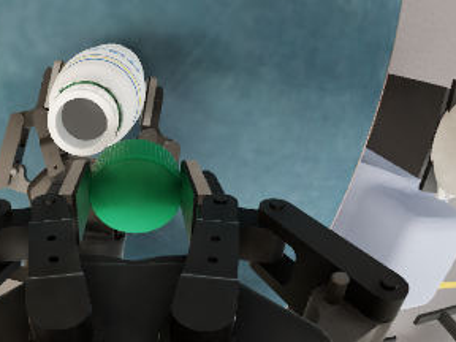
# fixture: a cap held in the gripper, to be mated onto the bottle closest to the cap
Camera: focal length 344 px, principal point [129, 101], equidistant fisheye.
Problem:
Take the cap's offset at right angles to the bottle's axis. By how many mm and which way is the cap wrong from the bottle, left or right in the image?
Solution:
32.1 mm right
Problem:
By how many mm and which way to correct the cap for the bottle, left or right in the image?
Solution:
32.1 mm left
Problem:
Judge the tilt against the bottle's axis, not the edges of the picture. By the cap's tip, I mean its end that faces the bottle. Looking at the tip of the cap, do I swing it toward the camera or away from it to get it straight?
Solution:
Away
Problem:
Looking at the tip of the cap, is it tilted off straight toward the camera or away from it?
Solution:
Toward
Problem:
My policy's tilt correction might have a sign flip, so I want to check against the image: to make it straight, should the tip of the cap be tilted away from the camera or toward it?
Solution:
The tip should be tilted away from the camera.
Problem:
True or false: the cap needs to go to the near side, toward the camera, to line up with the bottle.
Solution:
True
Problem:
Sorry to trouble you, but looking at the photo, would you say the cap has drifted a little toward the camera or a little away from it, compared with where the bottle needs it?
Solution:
away
